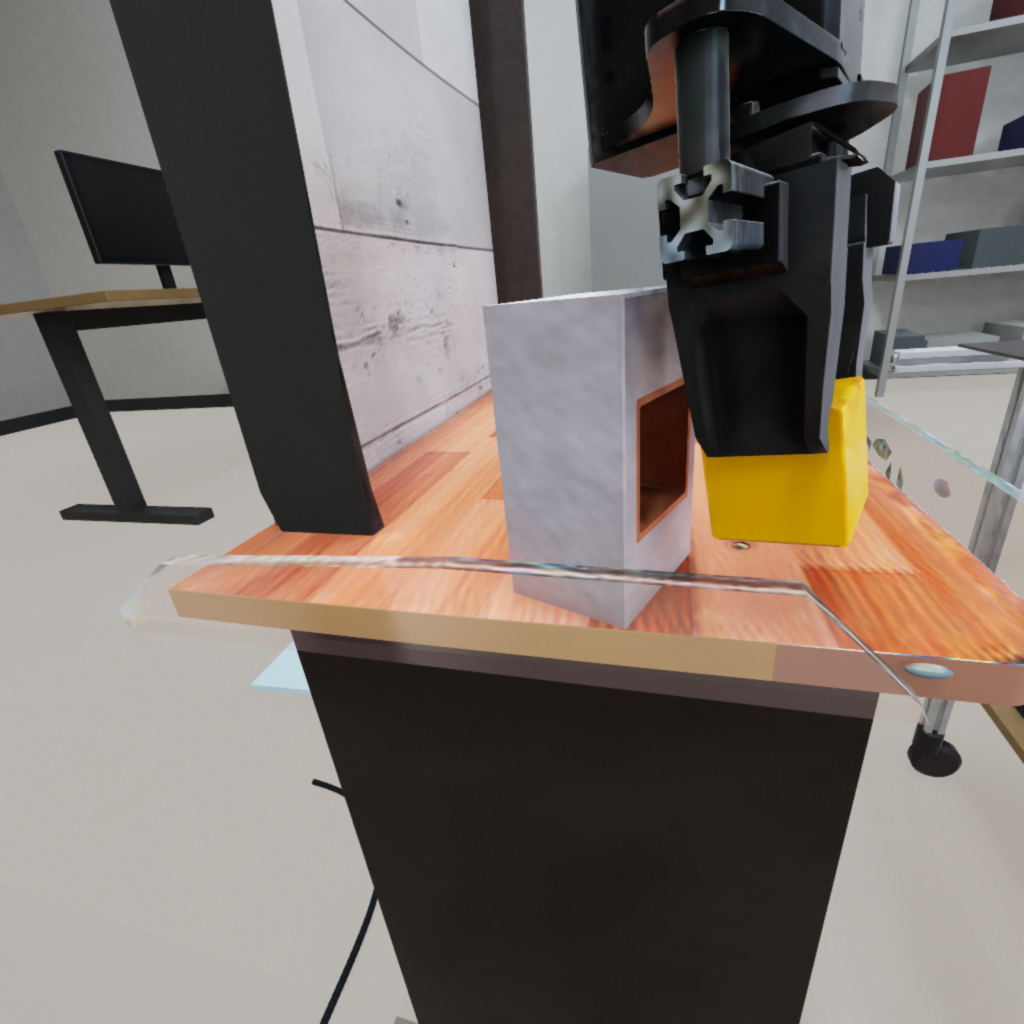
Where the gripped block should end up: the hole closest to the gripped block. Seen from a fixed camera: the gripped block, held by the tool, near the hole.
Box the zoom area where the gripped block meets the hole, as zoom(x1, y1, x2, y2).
zoom(560, 350, 900, 690)
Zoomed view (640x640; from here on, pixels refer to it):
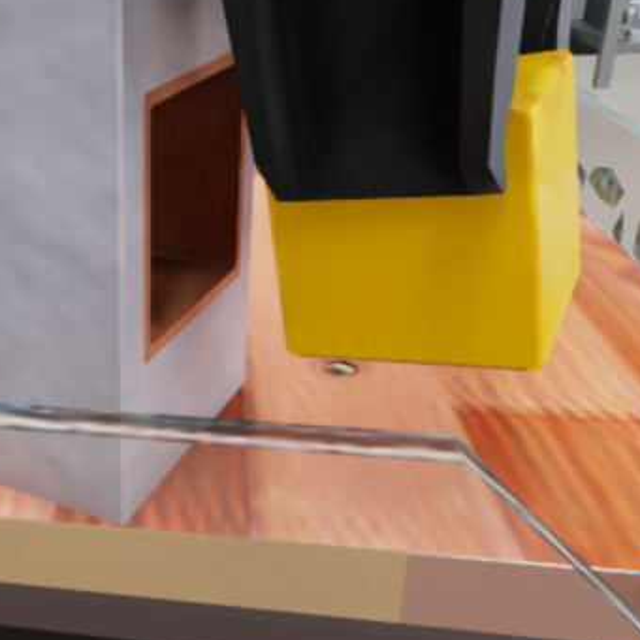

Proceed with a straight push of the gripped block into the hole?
Not yet. Tilt the gripped block's back end 9 degrees down in the image and 4 degrees away from the camera, pivoting on its leading end. Then slide it straight in.

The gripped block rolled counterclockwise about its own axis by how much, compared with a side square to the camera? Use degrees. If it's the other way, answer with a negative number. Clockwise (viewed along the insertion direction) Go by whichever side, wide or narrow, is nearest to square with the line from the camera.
+18

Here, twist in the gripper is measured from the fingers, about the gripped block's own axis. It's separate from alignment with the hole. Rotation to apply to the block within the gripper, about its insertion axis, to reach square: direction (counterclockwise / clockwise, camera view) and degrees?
clockwise, 2°

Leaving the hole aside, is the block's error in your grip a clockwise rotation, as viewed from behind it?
No

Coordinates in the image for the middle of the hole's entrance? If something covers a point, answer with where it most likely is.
[199, 197]

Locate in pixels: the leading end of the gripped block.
[309, 210]

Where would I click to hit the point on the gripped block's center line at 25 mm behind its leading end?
[529, 201]

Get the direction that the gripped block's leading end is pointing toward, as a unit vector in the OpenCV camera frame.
[-0.76, -0.02, 0.65]

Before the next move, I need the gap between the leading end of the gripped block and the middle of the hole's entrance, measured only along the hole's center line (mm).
15 mm

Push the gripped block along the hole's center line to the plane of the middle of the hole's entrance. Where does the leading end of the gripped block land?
[197, 198]
